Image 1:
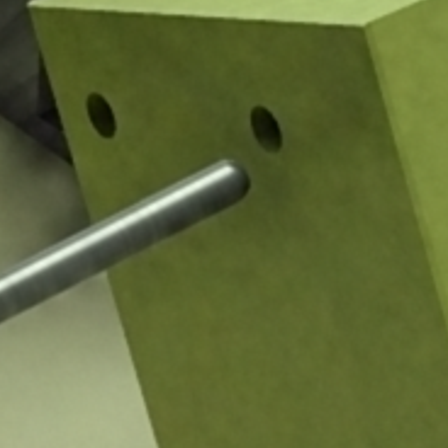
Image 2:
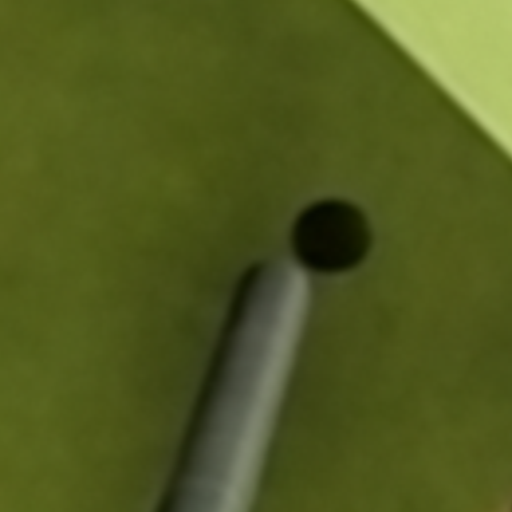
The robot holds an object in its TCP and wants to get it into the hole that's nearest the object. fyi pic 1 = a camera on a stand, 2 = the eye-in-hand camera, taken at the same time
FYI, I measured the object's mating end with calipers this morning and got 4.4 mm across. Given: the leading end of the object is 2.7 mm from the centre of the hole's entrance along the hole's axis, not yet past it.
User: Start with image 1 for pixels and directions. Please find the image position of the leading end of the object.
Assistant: (246, 173)
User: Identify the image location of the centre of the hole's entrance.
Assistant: (266, 129)
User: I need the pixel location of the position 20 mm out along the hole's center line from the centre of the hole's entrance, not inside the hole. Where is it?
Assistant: (98, 201)
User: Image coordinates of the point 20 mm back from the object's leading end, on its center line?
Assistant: (70, 262)
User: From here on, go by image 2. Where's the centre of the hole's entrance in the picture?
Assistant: (332, 236)
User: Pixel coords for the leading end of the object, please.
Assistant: (277, 280)
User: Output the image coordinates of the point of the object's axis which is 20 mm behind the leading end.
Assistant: (225, 439)
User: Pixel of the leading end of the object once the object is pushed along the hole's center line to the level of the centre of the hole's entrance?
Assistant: (275, 260)
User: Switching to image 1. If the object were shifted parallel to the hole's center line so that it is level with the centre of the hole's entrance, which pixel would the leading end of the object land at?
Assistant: (268, 163)
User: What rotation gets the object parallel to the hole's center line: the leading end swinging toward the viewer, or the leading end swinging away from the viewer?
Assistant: away
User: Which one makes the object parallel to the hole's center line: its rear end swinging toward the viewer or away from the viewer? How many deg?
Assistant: toward, 9 degrees
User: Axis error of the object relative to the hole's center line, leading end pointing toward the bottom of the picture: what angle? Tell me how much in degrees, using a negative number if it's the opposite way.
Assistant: -3
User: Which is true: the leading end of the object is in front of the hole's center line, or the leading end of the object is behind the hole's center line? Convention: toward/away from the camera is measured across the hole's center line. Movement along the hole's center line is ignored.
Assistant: behind
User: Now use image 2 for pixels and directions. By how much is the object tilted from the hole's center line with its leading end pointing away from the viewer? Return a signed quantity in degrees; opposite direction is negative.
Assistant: 3
